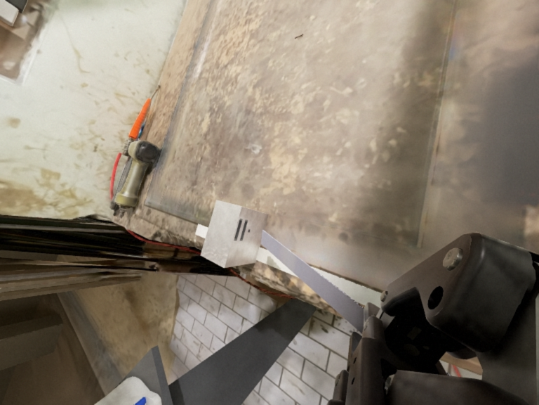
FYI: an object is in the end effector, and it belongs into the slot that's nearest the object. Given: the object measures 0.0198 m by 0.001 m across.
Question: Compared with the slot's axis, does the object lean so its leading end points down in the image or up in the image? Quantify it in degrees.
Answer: up, 15°
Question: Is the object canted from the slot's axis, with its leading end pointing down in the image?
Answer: no
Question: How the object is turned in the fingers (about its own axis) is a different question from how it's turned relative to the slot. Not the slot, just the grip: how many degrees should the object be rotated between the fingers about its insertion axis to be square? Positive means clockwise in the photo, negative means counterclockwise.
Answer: 25°
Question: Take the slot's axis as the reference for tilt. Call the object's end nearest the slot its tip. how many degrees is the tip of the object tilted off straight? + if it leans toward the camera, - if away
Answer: -13°
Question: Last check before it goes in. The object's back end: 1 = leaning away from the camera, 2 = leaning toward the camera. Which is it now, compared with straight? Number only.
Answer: 2
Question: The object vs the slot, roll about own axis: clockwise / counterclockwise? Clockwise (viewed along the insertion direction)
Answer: counterclockwise
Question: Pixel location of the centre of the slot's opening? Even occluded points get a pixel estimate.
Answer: (243, 230)
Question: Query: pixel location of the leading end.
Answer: (261, 236)
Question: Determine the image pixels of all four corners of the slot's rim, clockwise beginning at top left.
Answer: (245, 221), (247, 221), (242, 239), (240, 239)
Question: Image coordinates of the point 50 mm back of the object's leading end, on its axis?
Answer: (290, 260)
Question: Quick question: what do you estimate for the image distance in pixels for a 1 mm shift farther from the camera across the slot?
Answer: 0.5
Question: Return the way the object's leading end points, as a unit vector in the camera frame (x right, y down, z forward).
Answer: [-0.61, -0.34, 0.72]
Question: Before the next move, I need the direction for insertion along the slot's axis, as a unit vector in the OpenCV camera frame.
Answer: [-0.84, -0.18, 0.52]
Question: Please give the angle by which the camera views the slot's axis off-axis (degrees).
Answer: 53°
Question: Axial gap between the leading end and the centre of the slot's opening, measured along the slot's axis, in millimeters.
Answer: 29.0 mm
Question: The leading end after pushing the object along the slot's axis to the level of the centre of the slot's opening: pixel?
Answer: (243, 230)
